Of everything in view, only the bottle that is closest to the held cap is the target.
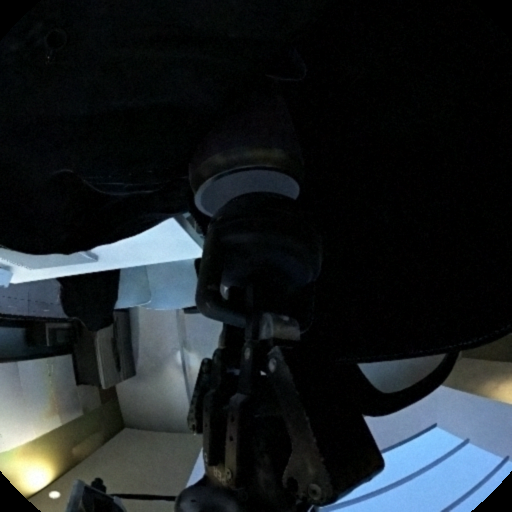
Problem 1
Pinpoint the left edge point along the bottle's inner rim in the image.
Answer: (201, 206)

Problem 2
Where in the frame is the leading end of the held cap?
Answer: (265, 229)

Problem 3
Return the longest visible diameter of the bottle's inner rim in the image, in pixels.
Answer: 100 px

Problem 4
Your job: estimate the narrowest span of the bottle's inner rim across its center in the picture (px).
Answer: 48 px

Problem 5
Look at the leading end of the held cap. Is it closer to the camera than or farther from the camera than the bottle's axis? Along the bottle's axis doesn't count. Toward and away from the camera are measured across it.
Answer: Farther

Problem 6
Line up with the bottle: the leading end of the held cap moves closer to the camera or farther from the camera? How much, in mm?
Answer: Closer, 7.5 mm

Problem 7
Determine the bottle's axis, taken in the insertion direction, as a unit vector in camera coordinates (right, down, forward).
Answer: [-0.13, -0.96, 0.24]

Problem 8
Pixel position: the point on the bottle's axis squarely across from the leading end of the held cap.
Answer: (254, 227)

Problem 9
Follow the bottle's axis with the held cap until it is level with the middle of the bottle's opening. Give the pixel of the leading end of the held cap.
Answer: (261, 201)

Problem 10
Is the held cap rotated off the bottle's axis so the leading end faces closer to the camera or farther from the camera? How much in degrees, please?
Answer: Farther, 21.1°

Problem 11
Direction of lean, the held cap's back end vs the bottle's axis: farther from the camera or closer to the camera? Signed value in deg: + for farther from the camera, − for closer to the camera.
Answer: -21.1

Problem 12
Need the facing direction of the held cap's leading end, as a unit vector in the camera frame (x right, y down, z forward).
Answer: [0.10, -0.83, 0.55]

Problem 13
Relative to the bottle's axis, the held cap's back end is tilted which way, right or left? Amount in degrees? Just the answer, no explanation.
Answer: Left, 11.4°

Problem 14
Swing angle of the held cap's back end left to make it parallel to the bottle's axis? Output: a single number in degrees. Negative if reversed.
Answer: -11.4

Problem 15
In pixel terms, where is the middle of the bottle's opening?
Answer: (250, 198)

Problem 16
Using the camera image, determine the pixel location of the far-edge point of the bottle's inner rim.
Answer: (253, 217)
